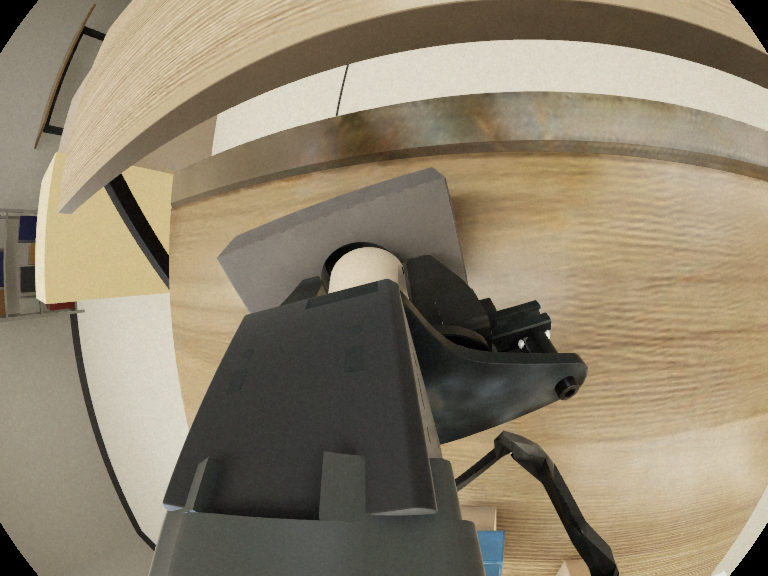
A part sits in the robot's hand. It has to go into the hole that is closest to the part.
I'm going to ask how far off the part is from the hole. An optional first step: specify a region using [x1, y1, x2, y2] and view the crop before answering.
[270, 150, 470, 350]
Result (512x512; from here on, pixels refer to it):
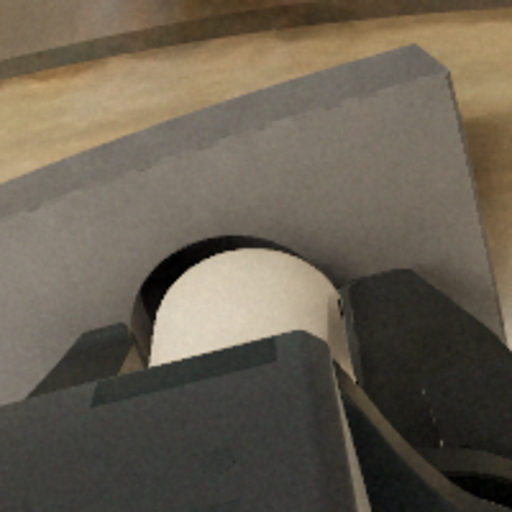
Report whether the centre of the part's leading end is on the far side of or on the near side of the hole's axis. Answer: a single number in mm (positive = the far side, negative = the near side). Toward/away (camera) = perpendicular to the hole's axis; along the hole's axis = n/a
-0.1
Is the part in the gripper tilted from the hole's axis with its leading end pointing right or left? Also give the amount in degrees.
0.0 deg
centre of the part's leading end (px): [251, 333]
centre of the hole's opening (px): [233, 328]
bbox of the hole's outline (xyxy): [131, 235, 336, 410]
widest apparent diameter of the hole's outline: 205 px
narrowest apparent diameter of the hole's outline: 175 px
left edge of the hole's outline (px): [130, 331]
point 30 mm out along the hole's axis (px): [234, 445]
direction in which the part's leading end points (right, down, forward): [-0.07, -0.53, 0.84]
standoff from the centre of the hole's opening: 1.9 mm
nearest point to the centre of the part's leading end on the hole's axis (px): [233, 334]
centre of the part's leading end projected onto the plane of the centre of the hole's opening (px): [250, 327]
